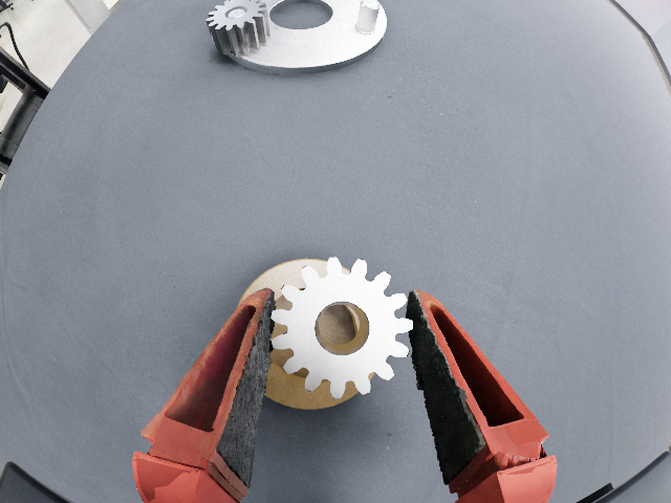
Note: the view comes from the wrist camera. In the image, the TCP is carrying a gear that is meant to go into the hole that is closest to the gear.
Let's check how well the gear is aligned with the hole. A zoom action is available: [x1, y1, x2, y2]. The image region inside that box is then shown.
[190, 160, 440, 410]
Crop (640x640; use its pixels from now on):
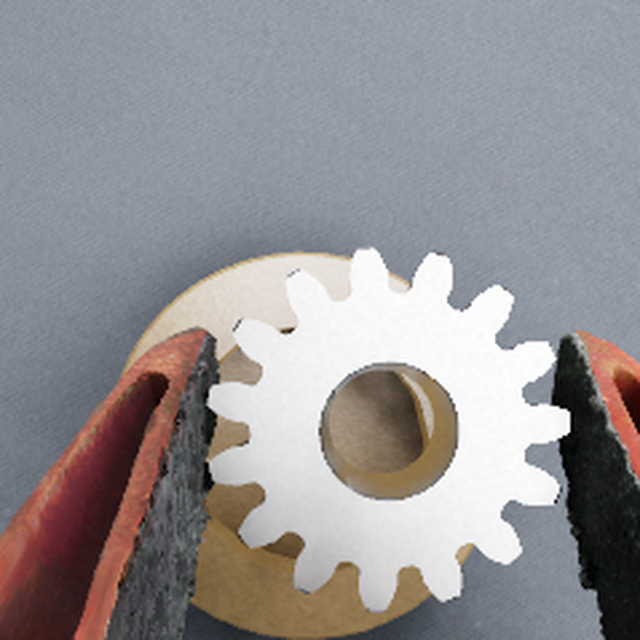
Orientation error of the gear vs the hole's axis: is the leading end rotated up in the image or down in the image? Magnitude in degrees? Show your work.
Leading end at (381, 421)
20 mm back along its center line: (387, 429)
If it were straight, that would be at (395, 438)
The difference has a component of 9.4 px up in the image
At about 8.31 px/mm, that's 9.4 / 8.31 = 1.1 mm
Its tail end leans asin(1.1 / 20) = 3° that way, so its leading end points down in the image
So: 3° down
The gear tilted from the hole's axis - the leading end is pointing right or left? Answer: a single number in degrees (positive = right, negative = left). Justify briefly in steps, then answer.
Leading end at (381, 421)
20 mm back along its center line: (387, 429)
If it were straight, that would be at (395, 438)
The difference has a component of 8.0 px left
At about 8.38 px/mm, that's 8.0 / 8.38 = 1.0 mm
Its tail end leans asin(1.0 / 20) = 3° that way, so its leading end points right
So: 3
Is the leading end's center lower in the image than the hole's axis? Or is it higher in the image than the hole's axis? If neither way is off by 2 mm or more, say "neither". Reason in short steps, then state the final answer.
Leading end at (381, 421), hole at (304, 453)
Gap along the axis ≈ 32.7 mm
Pushed straight in, it lands at (365, 404)
Its miss has a component of 48.6 px up in the image
Scale that way ≈ 5.26 px/mm
Offset = 48.6 / 5.26 = 9.2 mm
So: Higher
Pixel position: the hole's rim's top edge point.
(304, 325)
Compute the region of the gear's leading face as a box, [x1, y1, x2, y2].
[237, 277, 523, 561]
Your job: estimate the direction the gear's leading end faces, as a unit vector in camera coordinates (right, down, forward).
[-0.03, 0.20, 0.98]
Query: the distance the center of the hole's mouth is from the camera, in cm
14.4 cm
